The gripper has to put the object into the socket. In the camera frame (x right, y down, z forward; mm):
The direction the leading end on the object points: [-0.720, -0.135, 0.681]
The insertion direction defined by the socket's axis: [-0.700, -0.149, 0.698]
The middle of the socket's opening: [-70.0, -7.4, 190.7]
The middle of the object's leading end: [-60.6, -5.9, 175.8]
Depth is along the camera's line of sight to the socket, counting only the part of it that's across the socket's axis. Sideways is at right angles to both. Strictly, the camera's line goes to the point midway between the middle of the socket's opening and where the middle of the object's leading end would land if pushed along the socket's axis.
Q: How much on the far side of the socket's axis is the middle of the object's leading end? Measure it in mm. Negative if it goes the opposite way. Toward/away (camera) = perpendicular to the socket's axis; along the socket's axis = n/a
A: -4
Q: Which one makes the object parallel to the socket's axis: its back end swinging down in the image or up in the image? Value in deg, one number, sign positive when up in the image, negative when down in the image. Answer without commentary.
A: -1
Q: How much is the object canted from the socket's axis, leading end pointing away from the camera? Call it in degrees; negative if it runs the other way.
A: -1
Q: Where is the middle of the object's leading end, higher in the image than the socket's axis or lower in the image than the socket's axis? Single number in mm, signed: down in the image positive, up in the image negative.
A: 0
